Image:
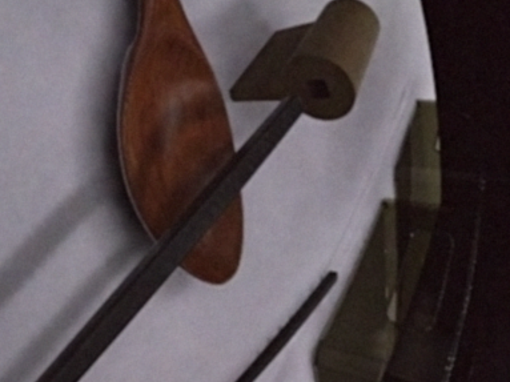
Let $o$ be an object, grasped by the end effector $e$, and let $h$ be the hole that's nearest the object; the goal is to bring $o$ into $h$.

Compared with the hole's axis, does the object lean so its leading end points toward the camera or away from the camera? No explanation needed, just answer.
Away
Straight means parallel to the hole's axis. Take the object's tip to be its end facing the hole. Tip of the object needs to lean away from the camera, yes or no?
No
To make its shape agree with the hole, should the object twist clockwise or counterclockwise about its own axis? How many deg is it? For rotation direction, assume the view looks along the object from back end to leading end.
Clockwise, 15°
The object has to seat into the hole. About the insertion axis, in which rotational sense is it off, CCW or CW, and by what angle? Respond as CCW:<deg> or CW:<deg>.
CCW:15
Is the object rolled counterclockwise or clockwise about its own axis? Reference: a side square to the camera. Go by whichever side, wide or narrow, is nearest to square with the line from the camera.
Clockwise
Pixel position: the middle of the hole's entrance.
(317, 89)
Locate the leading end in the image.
(295, 103)
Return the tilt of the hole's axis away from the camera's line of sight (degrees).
37°
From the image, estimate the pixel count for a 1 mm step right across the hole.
3.5
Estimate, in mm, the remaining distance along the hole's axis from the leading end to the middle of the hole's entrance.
6.7 mm
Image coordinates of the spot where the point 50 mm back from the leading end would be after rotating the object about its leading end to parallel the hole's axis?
(217, 234)
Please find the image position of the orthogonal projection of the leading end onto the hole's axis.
(311, 101)
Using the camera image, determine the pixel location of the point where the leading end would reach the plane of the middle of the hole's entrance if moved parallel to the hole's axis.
(302, 90)
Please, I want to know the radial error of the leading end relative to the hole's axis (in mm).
4.9 mm
